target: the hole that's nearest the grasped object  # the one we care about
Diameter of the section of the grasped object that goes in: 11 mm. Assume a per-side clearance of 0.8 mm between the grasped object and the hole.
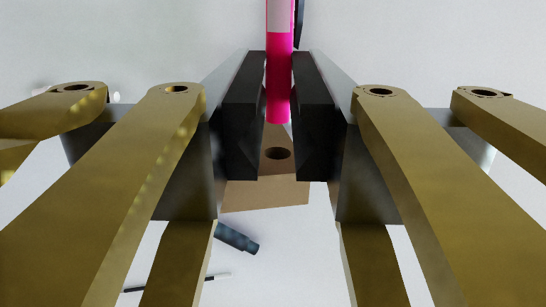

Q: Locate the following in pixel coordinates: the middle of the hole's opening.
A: (277, 152)
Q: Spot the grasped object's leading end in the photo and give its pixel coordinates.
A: (277, 119)
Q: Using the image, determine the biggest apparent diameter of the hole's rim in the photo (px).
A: 27
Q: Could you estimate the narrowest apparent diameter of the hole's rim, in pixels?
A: 13
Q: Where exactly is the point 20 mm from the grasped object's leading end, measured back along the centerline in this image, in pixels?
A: (278, 74)
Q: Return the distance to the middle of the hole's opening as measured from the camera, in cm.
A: 13.9 cm
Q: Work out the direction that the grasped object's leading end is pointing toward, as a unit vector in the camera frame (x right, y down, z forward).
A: [-0.01, 0.89, 0.46]
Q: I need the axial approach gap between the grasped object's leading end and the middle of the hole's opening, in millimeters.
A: 14.5
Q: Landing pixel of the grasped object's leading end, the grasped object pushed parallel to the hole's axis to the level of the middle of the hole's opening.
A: (276, 148)
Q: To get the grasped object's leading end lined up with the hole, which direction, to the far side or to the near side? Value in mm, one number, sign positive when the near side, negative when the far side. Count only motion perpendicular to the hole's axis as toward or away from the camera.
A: 4.3
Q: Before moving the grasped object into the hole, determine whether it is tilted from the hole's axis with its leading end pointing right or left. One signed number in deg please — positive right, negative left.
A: 1
